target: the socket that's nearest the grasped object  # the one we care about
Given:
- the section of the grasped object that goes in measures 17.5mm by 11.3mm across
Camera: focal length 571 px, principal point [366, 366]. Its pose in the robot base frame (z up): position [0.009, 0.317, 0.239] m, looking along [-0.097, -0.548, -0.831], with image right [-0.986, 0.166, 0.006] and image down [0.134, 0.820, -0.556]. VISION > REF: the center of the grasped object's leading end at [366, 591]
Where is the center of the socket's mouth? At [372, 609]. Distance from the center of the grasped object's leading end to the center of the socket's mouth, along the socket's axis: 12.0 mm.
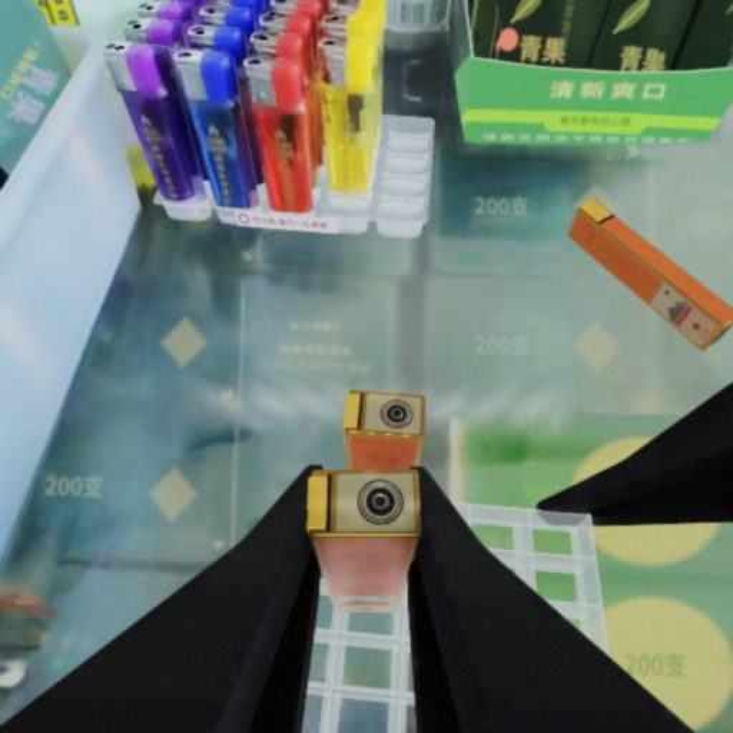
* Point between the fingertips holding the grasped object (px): [366, 489]
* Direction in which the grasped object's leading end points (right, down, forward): [0.00, 0.51, 0.86]
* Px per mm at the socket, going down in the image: 3.6
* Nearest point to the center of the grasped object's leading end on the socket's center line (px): [372, 600]

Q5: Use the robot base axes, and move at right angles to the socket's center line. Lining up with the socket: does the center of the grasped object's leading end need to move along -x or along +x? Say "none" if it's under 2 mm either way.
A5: none

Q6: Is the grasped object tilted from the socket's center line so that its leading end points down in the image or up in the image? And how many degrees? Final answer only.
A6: Up, 3 degrees

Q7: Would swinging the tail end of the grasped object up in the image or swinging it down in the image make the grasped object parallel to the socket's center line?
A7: Up

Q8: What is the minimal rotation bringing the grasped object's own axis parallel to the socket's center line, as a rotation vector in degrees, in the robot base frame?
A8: [3, -1, 0]

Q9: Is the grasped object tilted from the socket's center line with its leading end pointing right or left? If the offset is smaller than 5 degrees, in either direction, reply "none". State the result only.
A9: none

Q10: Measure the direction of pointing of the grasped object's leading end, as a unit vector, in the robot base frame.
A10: [-0.02, -0.05, -1.00]

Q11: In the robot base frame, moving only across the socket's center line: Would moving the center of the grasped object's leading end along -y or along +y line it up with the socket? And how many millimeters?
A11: +y, 2.7 mm

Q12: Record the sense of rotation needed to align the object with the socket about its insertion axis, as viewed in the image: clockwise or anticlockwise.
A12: clockwise

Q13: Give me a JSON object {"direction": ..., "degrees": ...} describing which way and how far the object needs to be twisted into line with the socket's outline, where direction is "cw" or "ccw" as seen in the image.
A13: {"direction": "cw", "degrees": 6}

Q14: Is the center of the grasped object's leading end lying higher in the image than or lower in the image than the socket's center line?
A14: Higher

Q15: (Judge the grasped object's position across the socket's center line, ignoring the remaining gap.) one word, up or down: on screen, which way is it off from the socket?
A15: up
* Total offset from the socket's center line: 3.0 mm
